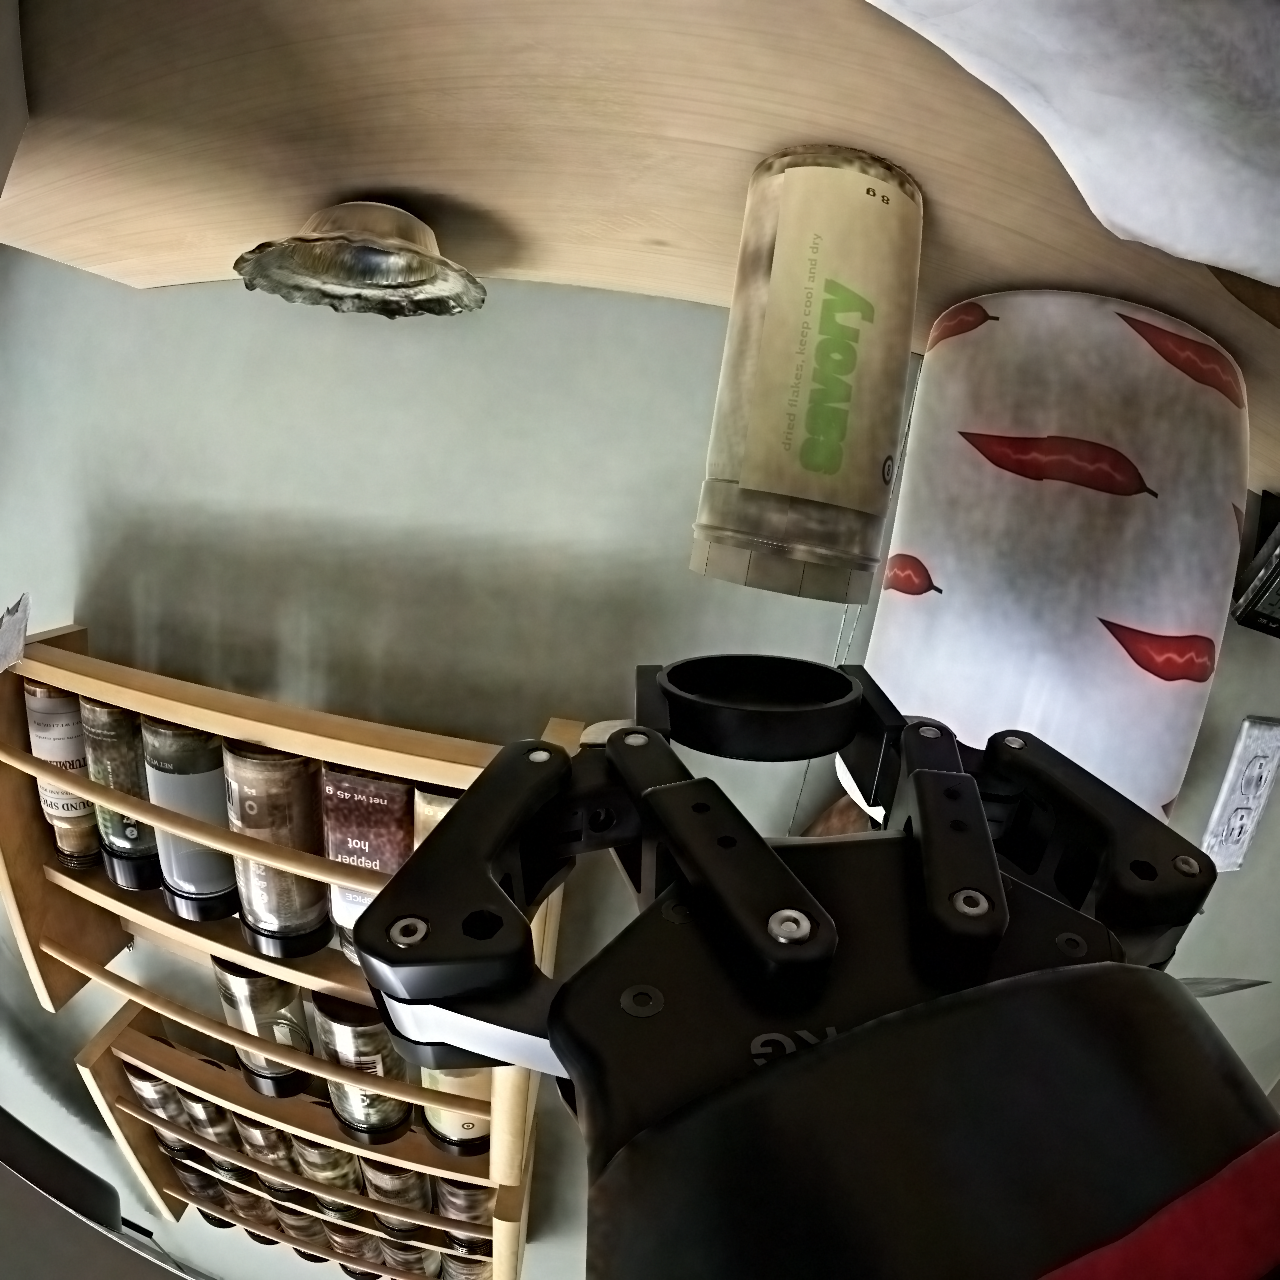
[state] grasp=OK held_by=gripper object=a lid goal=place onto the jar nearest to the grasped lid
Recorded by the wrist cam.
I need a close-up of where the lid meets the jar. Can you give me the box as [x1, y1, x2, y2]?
[600, 510, 950, 860]
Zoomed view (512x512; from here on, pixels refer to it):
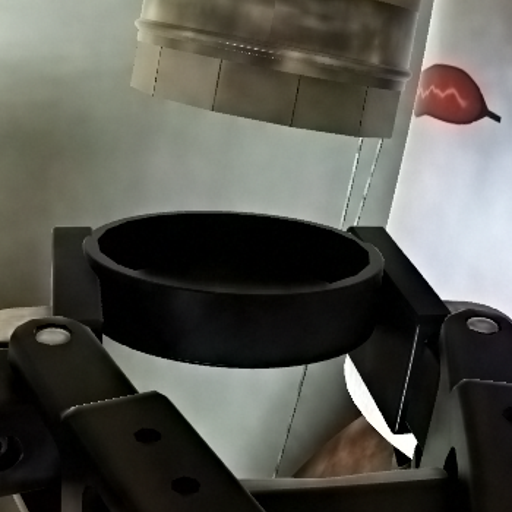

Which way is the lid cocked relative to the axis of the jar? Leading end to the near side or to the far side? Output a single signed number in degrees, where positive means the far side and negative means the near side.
-3

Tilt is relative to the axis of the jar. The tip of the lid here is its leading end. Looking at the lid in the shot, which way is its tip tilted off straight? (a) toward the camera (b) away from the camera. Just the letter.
a

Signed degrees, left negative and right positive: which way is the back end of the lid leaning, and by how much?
+8°

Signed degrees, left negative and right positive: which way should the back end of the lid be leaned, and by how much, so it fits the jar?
-8°

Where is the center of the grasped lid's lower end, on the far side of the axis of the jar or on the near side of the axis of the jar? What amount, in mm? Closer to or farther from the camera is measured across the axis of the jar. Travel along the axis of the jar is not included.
Can't tell exactly from this view: probably between 10 mm to the near side and 3 mm to the far side. A closer look or another angle would help.
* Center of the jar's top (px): [262, 108]
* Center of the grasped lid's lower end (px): [234, 246]
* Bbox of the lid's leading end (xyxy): [83, 209, 383, 294]
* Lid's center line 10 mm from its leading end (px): [230, 302]
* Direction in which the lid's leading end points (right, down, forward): [0.02, -0.98, -0.22]
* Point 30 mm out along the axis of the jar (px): [227, 282]
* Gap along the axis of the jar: 23 mm
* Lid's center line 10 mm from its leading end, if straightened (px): [222, 302]
